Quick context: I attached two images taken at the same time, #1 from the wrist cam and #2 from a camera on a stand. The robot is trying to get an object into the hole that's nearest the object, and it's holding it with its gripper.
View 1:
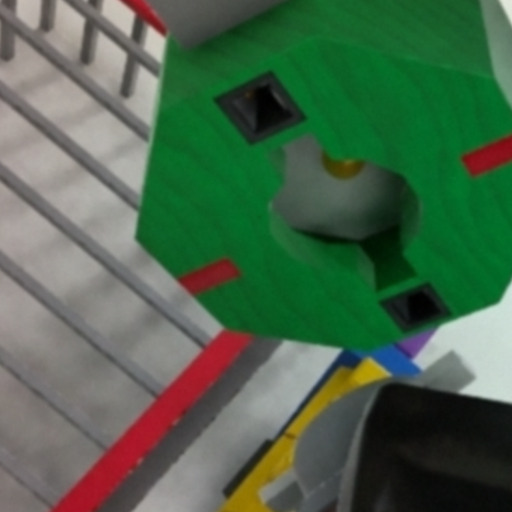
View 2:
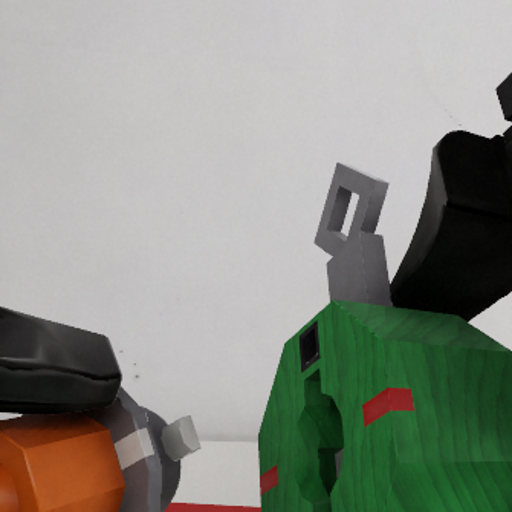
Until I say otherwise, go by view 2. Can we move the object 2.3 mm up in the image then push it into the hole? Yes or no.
No. Swing the object's rear end 12° up in the image and 23° away from the camera, pivoting on its leading end. Then make that move, and guide it straight in.
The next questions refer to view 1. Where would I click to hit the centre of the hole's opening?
(345,218)
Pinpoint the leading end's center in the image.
(359,420)
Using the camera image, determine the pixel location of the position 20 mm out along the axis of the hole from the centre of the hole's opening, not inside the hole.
(349,308)
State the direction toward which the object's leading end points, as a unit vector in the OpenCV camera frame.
[-0.47, -0.75, 0.47]
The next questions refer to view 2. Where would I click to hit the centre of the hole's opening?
(317,447)
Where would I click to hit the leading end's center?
(145,461)
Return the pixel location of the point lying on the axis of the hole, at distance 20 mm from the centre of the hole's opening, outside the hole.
(237,448)
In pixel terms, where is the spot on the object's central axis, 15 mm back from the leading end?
(79,480)
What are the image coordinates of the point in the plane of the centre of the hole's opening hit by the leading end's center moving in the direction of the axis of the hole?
(318,457)
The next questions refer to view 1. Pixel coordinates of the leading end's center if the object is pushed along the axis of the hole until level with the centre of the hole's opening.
(350,227)
